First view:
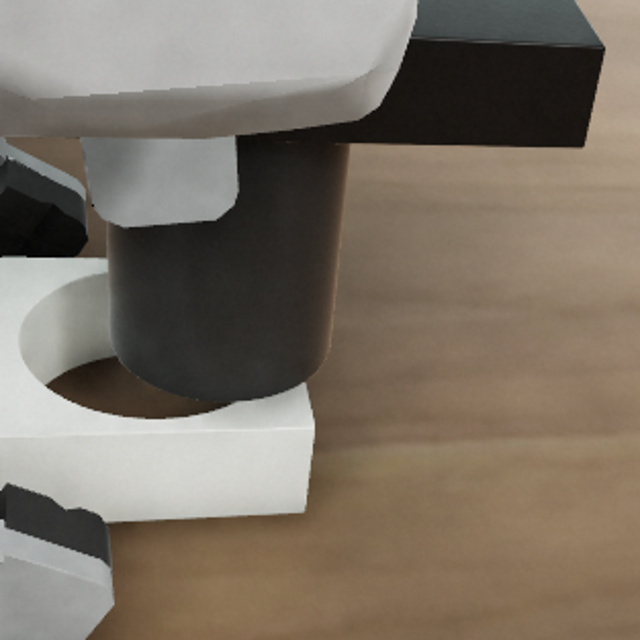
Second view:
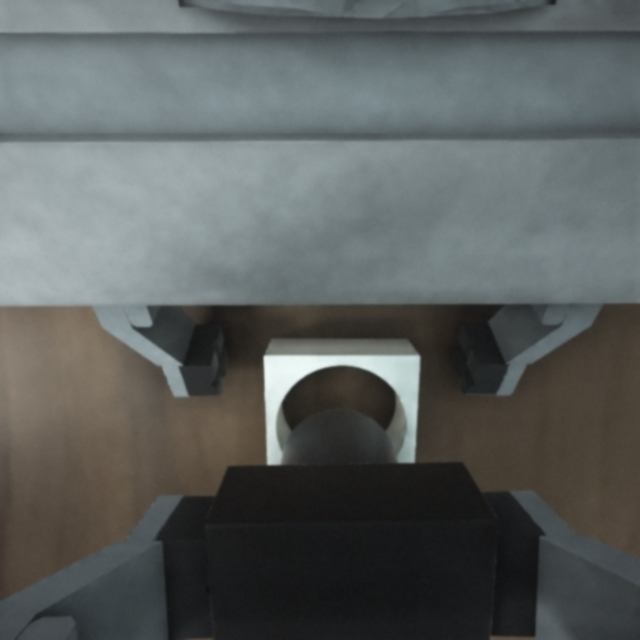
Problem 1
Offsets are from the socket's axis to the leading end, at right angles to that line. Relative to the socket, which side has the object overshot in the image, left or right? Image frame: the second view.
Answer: Left
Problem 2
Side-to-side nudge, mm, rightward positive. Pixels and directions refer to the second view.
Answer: 1.9 mm
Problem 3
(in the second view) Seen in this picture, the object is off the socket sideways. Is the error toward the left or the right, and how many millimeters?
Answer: Toward the left, 1.9 mm
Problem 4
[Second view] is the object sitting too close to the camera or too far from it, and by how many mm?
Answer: too far from the camera, 11.0 mm
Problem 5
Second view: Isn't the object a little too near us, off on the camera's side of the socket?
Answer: No
